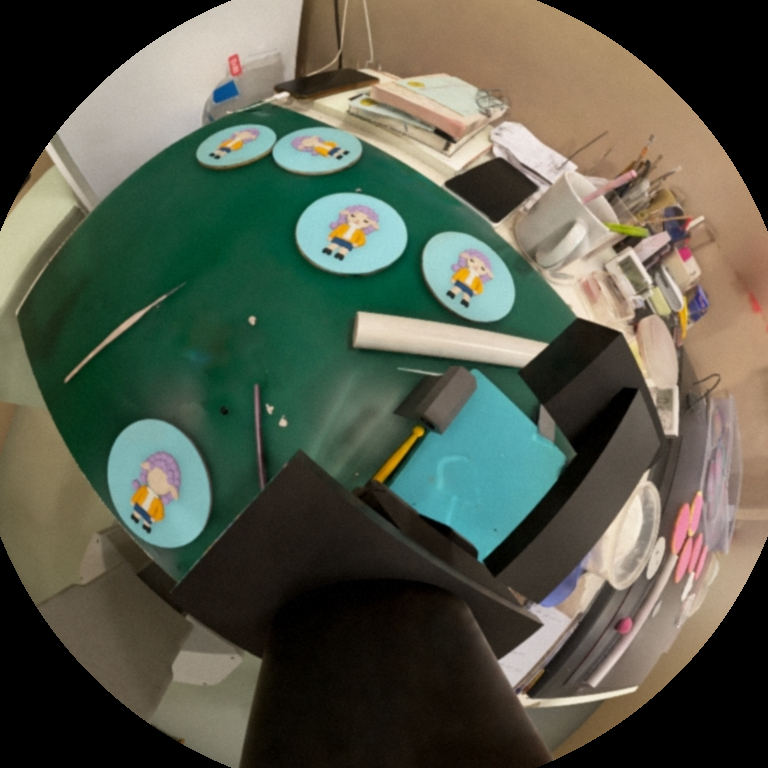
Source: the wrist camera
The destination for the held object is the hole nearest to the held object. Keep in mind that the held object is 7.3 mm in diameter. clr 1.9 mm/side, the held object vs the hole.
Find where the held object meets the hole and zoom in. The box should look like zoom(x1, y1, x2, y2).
zoom(360, 390, 460, 490)
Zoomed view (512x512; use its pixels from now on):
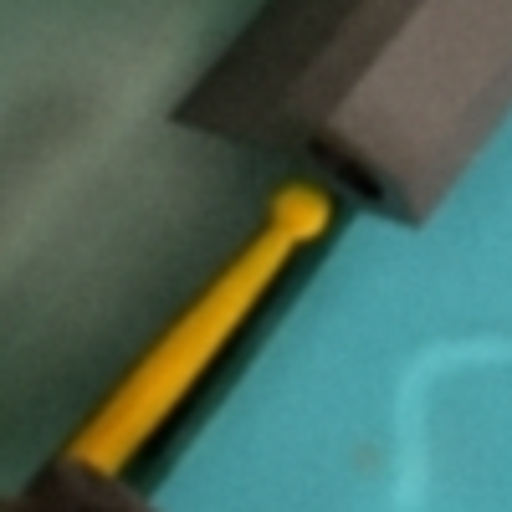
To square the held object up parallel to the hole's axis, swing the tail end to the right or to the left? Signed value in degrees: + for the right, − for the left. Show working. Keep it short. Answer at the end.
Leading end at (316,183)
30 mm back along its center line: (153,380)
If it were straight, that would be at (153,379)
The difference has a component of 1.5 px to the right
At about 8.76 px/mm, that's 1.5 / 8.76 = 0.2 mm
Its tail end leans asin(0.2 / 30) = 0° that way
So: 0
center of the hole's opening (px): (346,170)
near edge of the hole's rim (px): (355,159)
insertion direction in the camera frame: [0.65, -0.71, 0.28]
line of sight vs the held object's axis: 76°
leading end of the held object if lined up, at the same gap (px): (334,185)
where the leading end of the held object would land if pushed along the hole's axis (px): (328,169)
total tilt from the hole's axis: 1°
